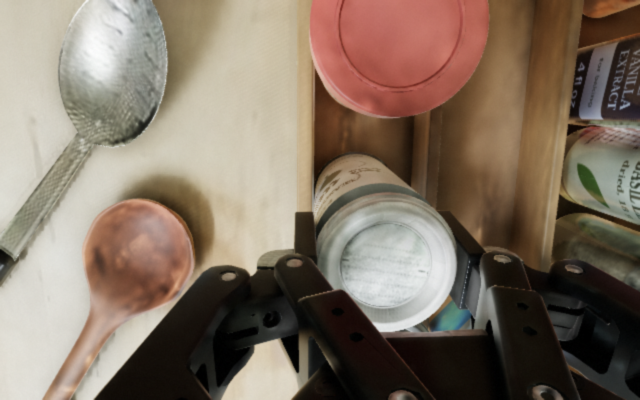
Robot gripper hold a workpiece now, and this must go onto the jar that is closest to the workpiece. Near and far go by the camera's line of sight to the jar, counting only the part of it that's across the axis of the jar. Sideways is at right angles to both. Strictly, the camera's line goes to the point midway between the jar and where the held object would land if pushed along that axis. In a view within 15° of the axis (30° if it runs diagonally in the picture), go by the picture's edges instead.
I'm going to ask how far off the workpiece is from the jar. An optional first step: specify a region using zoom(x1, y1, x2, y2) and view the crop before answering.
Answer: zoom(300, 130, 530, 360)
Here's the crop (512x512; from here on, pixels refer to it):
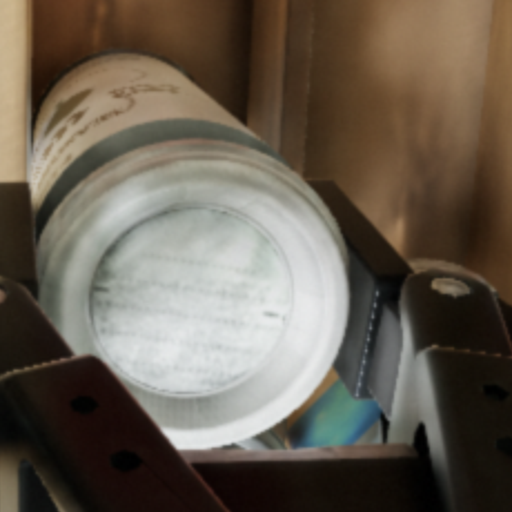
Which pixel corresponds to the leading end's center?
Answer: (187, 295)
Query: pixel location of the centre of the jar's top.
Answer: (176, 268)
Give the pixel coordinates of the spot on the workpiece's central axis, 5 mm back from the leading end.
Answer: (193, 309)
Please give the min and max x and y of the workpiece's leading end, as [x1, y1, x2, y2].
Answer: [27, 138, 346, 439]
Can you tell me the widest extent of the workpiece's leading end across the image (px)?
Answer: 322
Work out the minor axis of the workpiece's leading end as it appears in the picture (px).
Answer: 296
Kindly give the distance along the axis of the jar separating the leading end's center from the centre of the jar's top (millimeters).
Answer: 7.1
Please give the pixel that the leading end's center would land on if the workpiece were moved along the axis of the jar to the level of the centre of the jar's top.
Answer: (181, 280)
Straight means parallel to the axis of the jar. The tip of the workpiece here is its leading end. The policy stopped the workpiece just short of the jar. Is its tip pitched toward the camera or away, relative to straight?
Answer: Its tip is pitched toward the camera.
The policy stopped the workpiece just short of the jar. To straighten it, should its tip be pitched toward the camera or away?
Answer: Its tip should be pitched away from the camera.
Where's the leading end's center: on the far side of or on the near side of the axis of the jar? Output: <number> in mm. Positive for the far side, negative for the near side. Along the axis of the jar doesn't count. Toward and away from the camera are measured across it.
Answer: 2.1
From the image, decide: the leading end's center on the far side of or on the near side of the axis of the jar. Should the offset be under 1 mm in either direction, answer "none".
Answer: Far side
